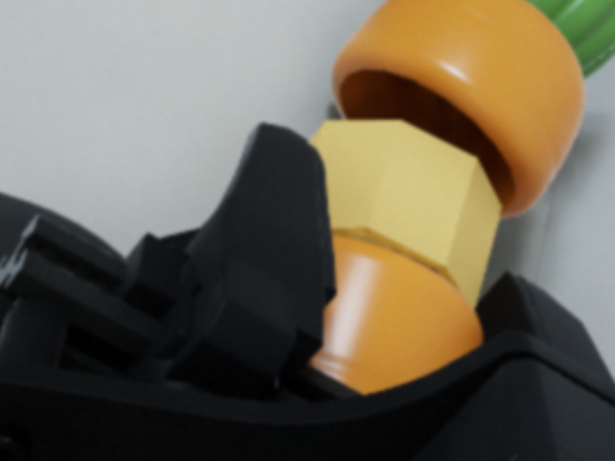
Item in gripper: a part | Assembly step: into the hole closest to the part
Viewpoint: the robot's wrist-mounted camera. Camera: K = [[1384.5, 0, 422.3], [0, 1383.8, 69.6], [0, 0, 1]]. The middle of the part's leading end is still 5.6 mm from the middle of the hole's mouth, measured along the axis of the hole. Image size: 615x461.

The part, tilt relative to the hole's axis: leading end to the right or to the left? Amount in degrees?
16 deg left
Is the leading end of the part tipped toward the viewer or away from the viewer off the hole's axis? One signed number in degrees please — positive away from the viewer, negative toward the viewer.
9
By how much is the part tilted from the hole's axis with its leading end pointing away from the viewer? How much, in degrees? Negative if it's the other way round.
9
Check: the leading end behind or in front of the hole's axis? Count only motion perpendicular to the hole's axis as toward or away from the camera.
Behind
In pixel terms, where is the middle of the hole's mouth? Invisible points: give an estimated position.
(425, 143)
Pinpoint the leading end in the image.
(398, 180)
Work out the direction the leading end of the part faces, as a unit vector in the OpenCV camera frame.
[0.26, -0.77, 0.59]
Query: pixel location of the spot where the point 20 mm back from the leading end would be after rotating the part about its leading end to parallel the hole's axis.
(320, 285)
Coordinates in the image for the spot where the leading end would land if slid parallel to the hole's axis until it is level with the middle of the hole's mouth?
(419, 153)
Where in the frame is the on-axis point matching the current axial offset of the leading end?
(404, 170)
